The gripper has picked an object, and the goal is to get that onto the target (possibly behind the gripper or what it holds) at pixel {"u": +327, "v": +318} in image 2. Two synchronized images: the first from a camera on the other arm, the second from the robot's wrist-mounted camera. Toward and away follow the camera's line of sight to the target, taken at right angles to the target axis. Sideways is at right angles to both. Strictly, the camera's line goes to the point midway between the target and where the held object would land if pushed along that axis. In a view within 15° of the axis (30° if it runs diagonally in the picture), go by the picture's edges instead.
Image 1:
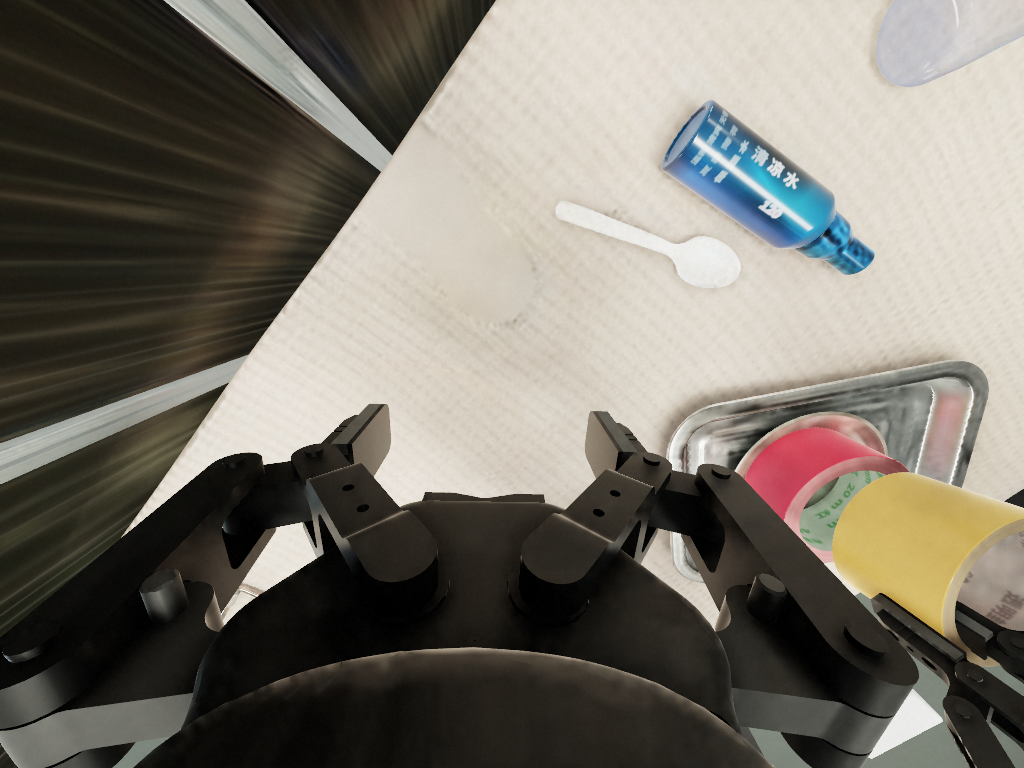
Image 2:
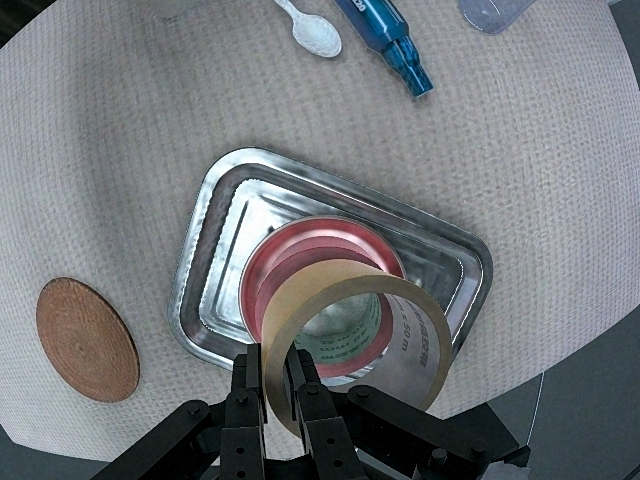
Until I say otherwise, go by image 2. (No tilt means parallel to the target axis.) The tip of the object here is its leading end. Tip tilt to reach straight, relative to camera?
4° toward the camera.
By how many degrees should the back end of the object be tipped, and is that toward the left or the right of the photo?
10°, toward the left.
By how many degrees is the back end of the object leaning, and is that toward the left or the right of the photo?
10°, toward the right.
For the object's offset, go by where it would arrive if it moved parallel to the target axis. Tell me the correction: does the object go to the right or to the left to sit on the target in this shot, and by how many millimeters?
To the left, 4.4 millimeters
